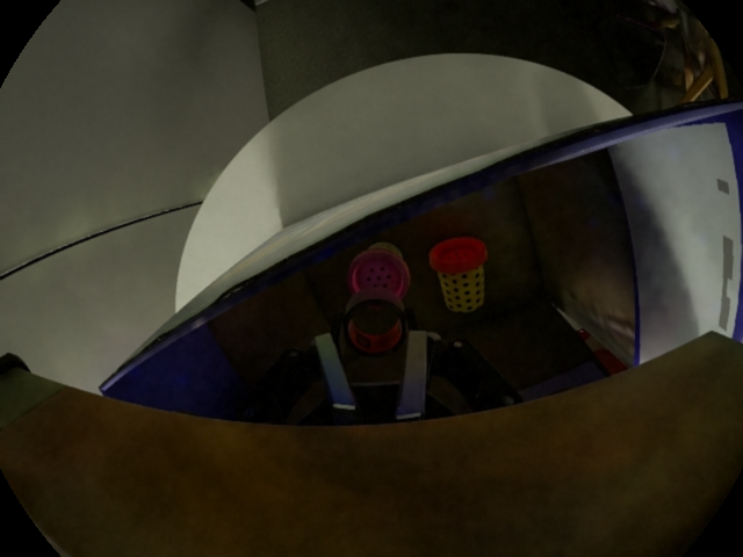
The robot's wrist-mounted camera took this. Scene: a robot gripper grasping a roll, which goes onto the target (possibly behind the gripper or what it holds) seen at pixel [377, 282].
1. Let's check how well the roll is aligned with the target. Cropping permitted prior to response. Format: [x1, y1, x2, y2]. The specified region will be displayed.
[310, 230, 470, 390]
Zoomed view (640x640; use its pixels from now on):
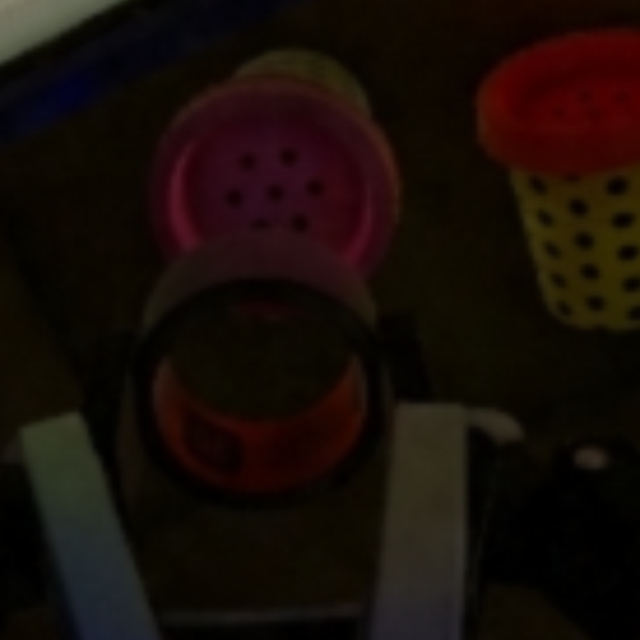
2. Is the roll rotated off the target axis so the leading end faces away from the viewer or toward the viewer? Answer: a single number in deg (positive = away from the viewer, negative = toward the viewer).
+6
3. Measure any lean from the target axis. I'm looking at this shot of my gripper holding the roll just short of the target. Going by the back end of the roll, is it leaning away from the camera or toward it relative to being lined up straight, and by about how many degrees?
Toward the camera, 6°
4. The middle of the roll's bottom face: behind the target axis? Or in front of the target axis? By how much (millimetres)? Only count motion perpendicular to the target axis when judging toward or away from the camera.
behind, 20.0 mm
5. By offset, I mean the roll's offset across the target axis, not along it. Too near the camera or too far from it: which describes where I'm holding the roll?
Too far from it.
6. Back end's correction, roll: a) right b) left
b
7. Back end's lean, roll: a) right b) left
a
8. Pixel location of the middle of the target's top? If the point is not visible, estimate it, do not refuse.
(269, 209)
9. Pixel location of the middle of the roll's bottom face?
(260, 339)
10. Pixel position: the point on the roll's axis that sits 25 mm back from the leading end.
(260, 398)
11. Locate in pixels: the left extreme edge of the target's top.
(148, 178)
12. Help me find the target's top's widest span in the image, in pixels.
248 px
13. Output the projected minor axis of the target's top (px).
226 px
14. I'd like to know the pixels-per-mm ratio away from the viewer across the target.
4.6
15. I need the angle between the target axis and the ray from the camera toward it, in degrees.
23°
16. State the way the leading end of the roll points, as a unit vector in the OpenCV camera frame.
[0.01, -0.29, 0.96]
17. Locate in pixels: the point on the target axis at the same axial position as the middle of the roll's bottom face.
(260, 242)
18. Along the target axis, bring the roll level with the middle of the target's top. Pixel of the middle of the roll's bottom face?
(269, 301)
